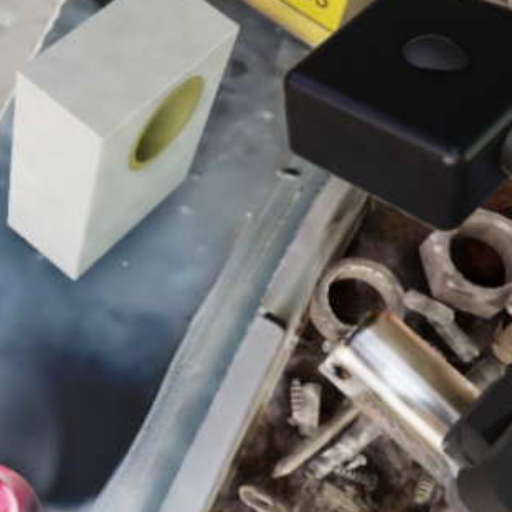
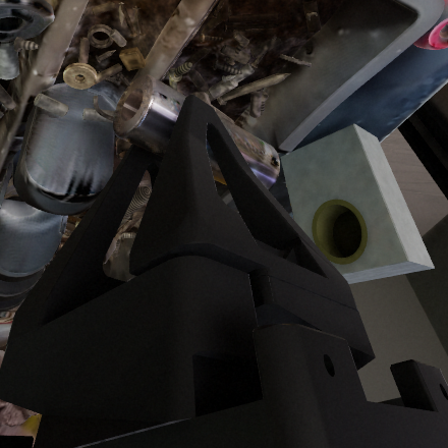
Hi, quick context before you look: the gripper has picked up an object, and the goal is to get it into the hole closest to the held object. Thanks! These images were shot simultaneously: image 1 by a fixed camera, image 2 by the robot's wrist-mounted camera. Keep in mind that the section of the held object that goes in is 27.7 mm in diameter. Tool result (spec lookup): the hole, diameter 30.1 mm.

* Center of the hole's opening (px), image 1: [166, 124]
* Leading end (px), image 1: [348, 335]
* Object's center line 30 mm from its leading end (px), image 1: [426, 404]
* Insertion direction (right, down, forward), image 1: [-0.75, -0.62, 0.22]
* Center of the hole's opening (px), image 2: [337, 230]
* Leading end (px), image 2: [258, 169]
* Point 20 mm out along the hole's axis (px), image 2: [319, 224]
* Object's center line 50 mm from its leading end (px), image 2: [188, 134]
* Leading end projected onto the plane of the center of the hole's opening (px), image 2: [345, 202]
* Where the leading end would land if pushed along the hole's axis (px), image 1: [138, 168]
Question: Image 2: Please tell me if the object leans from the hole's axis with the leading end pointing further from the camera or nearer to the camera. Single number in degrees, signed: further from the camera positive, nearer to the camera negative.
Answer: 1
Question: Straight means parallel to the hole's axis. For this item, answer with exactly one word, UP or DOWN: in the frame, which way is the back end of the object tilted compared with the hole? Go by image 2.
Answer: UP
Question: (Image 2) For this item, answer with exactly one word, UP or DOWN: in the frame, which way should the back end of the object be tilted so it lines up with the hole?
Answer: DOWN
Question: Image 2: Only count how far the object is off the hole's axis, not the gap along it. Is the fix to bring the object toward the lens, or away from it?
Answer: Away from the lens, 1.9 mm.
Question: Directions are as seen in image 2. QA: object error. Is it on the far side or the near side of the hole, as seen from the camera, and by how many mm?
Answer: Near side, 1.9 mm
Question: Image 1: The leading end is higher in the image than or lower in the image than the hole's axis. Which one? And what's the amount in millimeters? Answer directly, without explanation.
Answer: Lower, 16.4 mm
